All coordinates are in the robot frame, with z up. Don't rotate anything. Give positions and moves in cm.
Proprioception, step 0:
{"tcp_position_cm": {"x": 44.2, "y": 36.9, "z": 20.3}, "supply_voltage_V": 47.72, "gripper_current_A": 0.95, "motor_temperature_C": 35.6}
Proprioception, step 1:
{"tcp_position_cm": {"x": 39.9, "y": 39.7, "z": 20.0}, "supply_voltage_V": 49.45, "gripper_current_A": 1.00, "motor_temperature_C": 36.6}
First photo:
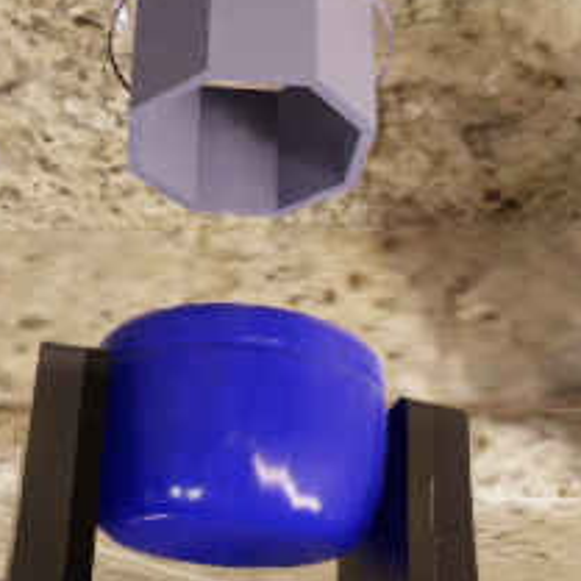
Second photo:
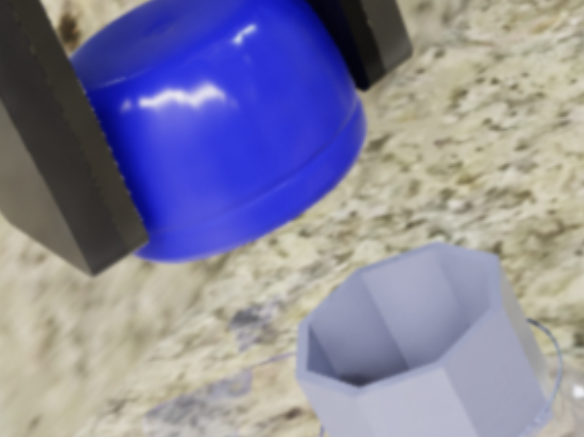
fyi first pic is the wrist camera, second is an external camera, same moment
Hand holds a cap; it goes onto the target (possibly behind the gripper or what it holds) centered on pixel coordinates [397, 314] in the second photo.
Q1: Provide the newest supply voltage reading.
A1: 49.45 V
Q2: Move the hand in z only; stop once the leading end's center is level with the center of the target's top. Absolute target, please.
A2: {"x": 39.9, "y": 39.7, "z": 18.3}
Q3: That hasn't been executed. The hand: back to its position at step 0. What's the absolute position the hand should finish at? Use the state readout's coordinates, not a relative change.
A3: {"x": 44.2, "y": 36.9, "z": 20.3}
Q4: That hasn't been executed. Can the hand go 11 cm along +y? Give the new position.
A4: {"x": 39.9, "y": 50.7, "z": 20.0}
